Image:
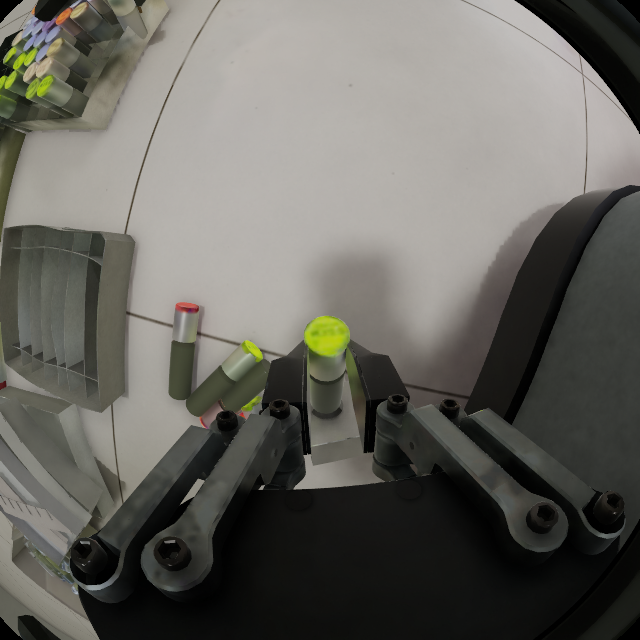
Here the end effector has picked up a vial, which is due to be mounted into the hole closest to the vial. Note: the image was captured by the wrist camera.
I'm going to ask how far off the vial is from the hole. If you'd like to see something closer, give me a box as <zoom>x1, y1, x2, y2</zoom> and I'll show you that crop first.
<zoom>230, 300, 390, 460</zoom>
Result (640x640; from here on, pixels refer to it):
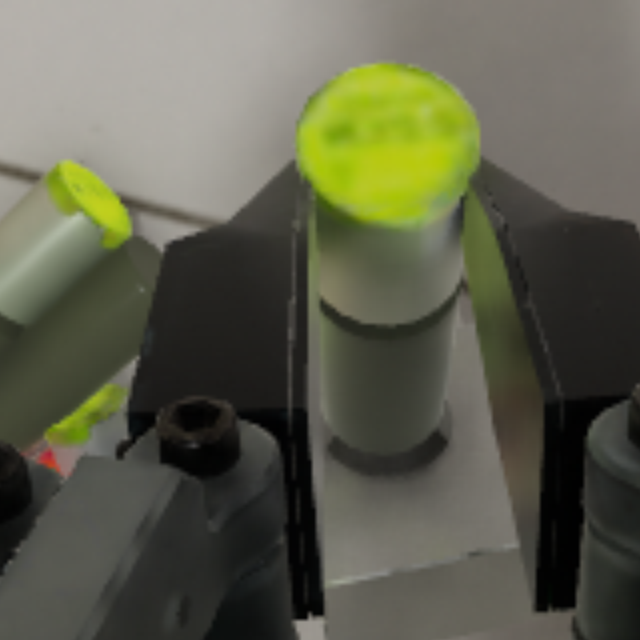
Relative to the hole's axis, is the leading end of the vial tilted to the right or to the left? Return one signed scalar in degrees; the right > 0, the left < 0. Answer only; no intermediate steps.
-1
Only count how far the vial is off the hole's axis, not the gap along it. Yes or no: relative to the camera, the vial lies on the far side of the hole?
Yes
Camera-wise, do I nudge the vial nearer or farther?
nearer
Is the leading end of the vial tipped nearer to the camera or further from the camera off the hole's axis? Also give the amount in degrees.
17 deg further
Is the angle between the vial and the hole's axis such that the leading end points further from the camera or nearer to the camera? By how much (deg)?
17 deg further
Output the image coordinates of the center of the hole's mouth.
[386, 422]
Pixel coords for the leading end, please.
[382, 400]
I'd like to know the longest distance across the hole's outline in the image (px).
135
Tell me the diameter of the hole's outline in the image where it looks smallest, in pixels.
106
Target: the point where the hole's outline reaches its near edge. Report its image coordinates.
[388, 477]
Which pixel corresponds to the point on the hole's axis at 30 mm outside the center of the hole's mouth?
[380, 299]
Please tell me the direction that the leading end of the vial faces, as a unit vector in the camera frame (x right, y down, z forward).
[0.01, 0.59, 0.81]
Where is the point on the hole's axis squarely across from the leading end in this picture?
[385, 408]
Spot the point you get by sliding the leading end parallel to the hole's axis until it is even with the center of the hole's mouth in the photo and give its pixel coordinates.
[383, 415]
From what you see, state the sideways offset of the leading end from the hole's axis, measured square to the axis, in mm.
2
